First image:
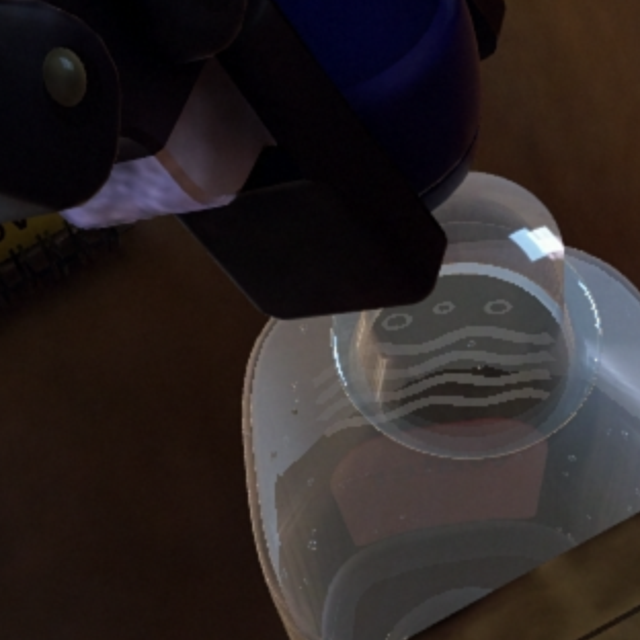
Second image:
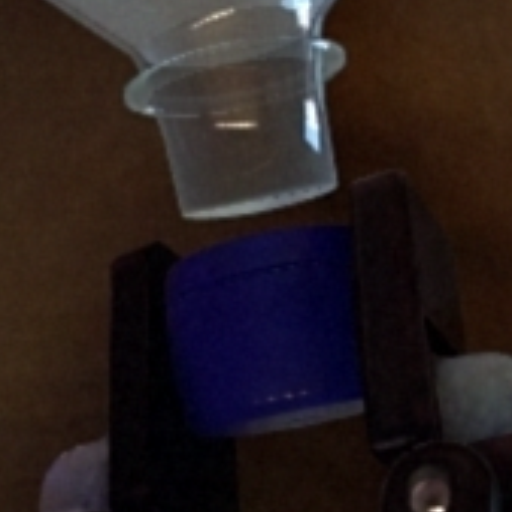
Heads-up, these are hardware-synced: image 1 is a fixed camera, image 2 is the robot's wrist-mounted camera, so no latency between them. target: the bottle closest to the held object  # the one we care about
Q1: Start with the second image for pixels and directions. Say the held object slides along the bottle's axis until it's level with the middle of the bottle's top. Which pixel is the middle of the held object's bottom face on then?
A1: (257, 184)
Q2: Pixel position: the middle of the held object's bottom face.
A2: (271, 256)
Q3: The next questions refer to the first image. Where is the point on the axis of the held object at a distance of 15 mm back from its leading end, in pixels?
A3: (326, 52)
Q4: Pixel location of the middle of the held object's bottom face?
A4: (353, 146)
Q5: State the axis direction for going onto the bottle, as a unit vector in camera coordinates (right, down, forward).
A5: [0.18, 0.57, 0.80]
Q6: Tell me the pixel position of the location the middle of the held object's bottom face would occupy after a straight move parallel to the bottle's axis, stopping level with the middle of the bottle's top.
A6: (360, 197)
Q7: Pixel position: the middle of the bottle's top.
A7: (460, 252)
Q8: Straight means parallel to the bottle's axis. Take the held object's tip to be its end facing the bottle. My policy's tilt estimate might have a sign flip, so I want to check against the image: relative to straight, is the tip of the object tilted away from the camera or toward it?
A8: The tip is tilted toward the camera.
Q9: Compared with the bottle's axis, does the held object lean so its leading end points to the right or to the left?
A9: right
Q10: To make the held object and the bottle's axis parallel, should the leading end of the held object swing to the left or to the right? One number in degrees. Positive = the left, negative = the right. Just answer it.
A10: +5.5
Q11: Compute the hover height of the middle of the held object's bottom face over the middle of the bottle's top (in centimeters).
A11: 0.99
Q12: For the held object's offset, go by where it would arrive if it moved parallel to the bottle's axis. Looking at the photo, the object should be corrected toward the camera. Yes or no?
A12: Yes
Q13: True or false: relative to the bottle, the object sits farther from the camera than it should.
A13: True
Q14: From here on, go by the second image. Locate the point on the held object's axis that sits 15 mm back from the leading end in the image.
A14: (293, 367)
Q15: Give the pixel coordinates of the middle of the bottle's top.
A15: (259, 200)
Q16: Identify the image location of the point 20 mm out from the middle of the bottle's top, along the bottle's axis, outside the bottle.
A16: (286, 335)
